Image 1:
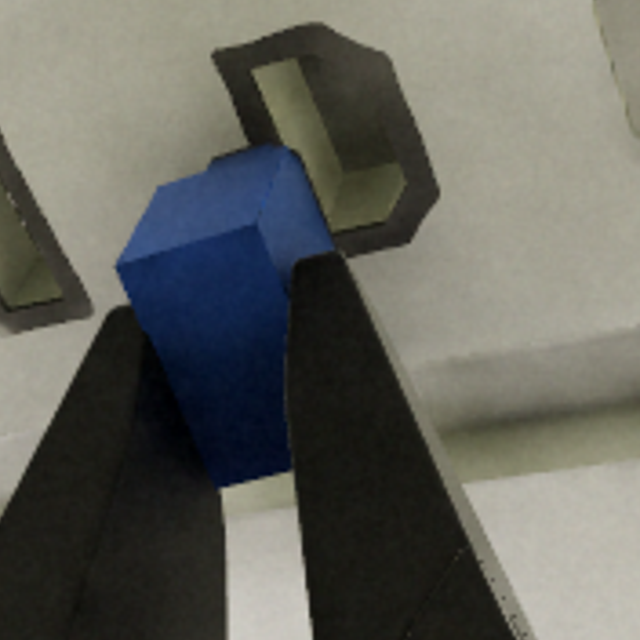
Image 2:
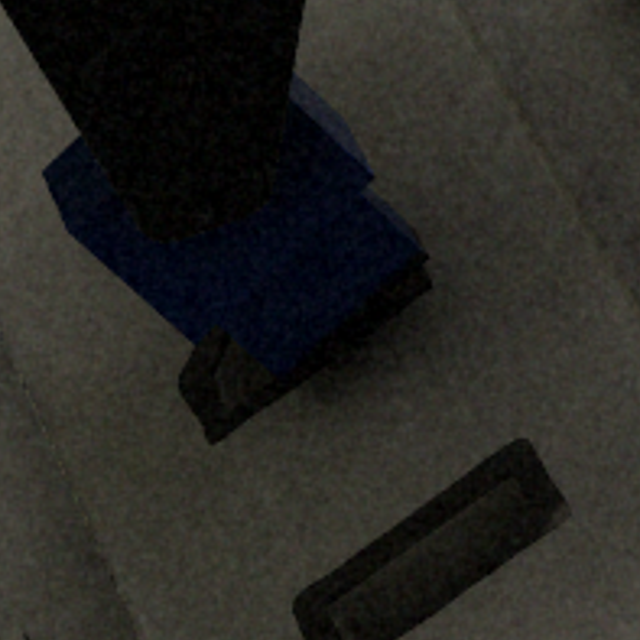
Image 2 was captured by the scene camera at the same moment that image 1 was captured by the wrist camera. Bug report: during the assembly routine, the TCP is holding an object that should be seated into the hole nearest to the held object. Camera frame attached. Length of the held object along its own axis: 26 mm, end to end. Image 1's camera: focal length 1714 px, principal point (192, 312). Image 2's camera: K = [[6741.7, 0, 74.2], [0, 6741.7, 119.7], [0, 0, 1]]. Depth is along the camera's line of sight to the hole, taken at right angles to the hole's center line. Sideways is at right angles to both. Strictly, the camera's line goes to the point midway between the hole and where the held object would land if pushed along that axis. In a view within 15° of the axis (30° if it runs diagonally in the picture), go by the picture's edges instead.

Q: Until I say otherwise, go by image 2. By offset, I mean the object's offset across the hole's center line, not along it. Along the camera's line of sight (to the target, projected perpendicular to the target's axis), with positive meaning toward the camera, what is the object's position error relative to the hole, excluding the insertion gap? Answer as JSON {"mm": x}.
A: {"mm": 7.0}

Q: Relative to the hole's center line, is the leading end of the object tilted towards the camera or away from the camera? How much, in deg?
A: 8° towards

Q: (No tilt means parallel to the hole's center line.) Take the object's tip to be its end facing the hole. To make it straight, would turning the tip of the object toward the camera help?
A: No
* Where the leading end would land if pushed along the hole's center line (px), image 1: (291, 207)
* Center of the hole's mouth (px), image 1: (335, 145)
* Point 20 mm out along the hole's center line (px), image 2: (175, 176)
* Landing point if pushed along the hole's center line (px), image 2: (367, 324)
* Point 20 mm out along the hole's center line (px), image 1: (286, 272)
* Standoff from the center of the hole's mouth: 3.1 mm
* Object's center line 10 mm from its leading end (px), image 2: (272, 233)
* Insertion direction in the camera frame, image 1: [0.26, -0.59, 0.77]
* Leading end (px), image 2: (348, 302)
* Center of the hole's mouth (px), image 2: (296, 320)

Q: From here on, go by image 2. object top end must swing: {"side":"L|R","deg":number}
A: {"side":"R","deg":7}

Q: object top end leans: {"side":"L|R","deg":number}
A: {"side":"L","deg":7}
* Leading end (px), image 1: (284, 226)
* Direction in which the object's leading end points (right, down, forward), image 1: [0.19, -0.45, 0.87]
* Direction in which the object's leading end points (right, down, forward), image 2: [0.67, 0.60, 0.43]
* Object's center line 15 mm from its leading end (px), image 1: (258, 298)
